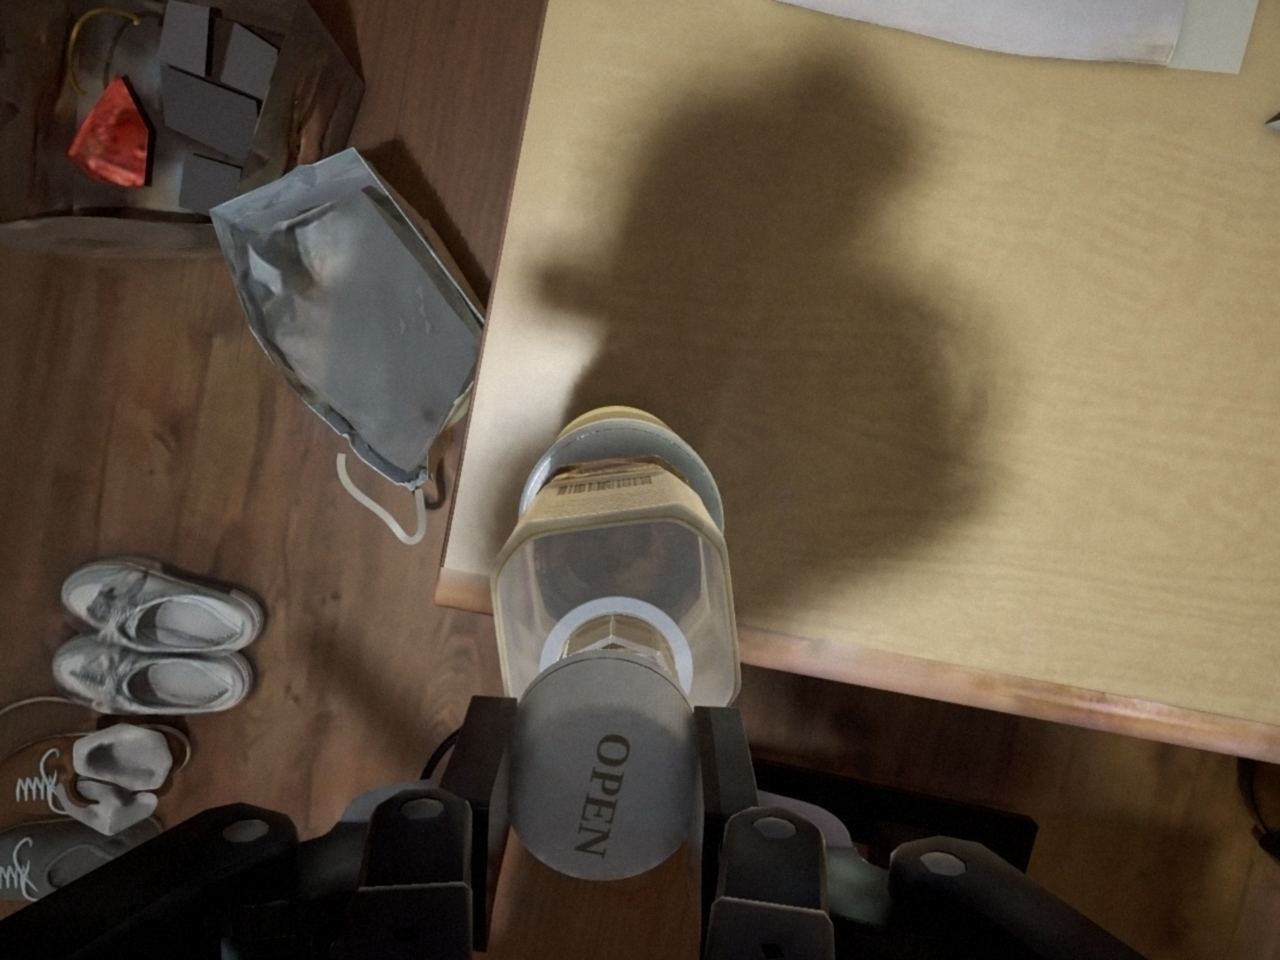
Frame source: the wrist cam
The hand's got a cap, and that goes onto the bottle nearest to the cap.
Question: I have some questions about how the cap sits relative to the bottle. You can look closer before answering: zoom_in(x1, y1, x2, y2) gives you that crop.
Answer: zoom_in(480, 500, 800, 820)
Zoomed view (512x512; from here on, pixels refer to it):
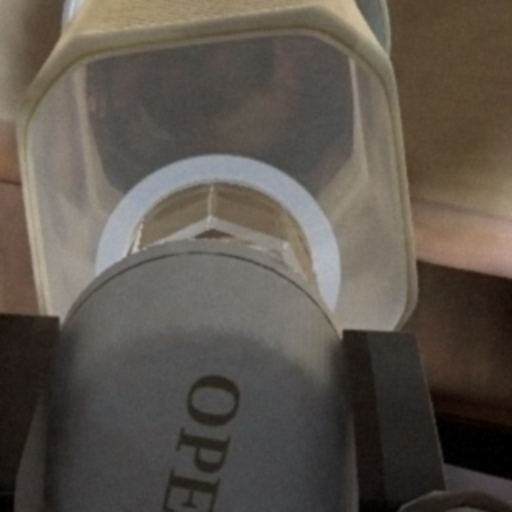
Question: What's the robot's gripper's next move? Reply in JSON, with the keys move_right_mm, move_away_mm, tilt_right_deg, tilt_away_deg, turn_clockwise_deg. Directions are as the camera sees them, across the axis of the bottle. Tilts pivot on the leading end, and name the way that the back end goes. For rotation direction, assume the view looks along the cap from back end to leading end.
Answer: {"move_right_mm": 1.7, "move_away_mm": 3.2, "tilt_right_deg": 0, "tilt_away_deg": -6, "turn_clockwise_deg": 0}
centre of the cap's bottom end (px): [199, 376]
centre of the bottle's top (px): [216, 320]
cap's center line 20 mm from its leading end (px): [194, 470]
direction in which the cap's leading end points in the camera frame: [-0.01, -0.20, 0.98]
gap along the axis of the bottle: 2.91 cm
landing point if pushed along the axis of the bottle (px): [203, 294]
